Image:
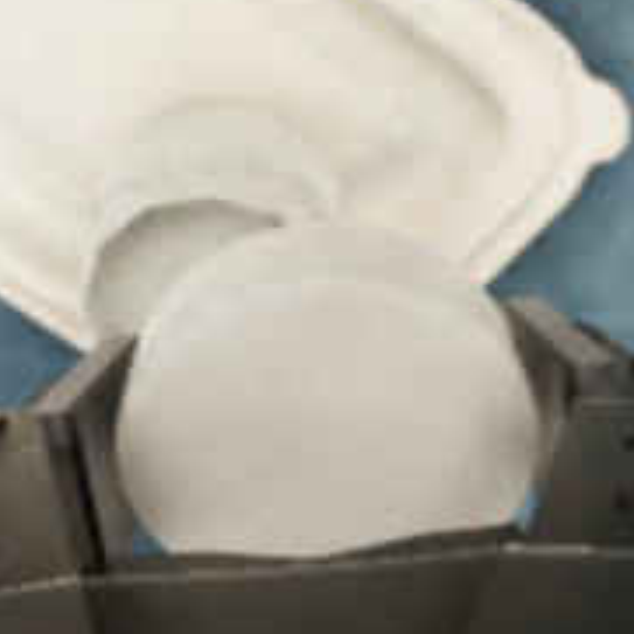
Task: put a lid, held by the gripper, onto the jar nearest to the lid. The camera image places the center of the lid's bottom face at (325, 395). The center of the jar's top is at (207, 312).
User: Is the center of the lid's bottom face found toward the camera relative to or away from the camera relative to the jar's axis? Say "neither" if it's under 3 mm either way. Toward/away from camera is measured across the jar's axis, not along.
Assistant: Toward
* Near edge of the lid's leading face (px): (338, 220)
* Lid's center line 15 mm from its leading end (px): (329, 465)
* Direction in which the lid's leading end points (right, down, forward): [-0.06, -0.42, 0.90]
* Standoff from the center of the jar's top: 32.9 mm
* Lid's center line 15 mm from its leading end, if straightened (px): (331, 469)
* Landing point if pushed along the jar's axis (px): (315, 275)
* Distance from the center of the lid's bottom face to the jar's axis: 20.4 mm
